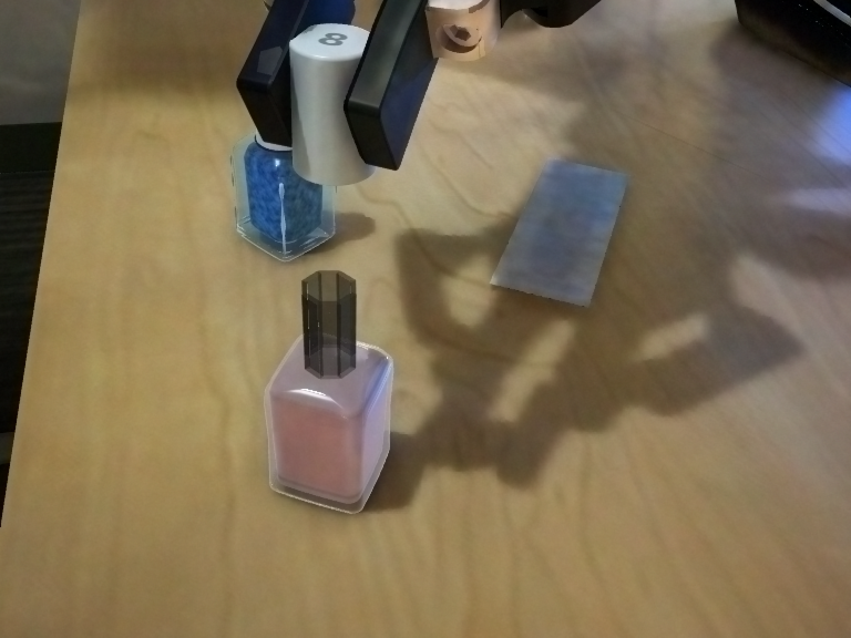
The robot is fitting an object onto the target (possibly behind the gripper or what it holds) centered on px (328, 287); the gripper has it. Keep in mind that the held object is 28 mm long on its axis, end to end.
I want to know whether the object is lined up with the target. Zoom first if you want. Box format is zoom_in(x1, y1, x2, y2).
zoom_in(150, 0, 540, 390)
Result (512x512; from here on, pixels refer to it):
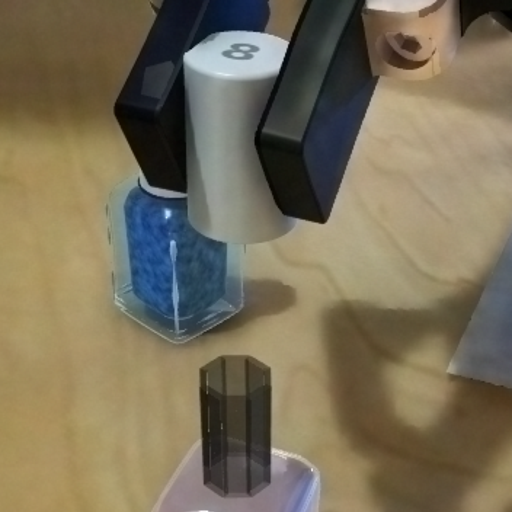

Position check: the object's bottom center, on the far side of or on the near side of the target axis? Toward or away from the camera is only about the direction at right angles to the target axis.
Far side

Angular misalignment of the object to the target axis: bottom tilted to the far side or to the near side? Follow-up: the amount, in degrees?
1° to the near side
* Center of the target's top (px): (235, 376)
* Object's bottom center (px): (243, 216)
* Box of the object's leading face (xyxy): [188, 189, 298, 244]
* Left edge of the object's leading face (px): (187, 216)
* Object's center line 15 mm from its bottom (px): (242, 130)
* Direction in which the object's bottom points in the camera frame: [-0.05, 0.77, 0.63]
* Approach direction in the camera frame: [-0.06, 0.76, 0.65]
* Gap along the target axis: 31 mm
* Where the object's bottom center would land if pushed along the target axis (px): (244, 367)
